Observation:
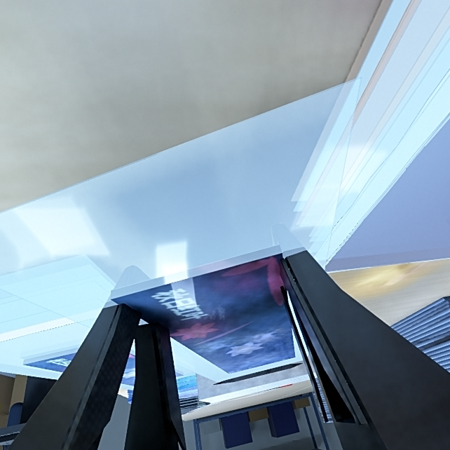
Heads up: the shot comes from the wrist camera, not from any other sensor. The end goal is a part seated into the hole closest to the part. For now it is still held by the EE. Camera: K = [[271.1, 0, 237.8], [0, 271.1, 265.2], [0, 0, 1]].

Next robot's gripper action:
Swing the part's tail end 6° to the right, pivoting on its leading end. Move the part 3.2 mm to the left and 1.2 mm toward the bottom of the picture. Then slide it straight in.

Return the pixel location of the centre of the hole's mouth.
(258, 373)

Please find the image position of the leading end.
(261, 370)

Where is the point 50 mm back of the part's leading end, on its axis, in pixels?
(252, 358)

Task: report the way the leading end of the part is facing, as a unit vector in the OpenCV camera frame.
[0.19, 0.49, 0.85]

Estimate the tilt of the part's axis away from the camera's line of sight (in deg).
10°

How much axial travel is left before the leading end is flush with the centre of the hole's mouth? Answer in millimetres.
Can't tell exactly from nearly end-on: probably 0 to 25 mm. A side view would help.

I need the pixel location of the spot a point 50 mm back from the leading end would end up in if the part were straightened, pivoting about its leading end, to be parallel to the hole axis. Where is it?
(260, 359)

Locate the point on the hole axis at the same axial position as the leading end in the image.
(257, 372)

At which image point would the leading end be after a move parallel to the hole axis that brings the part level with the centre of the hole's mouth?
(261, 372)
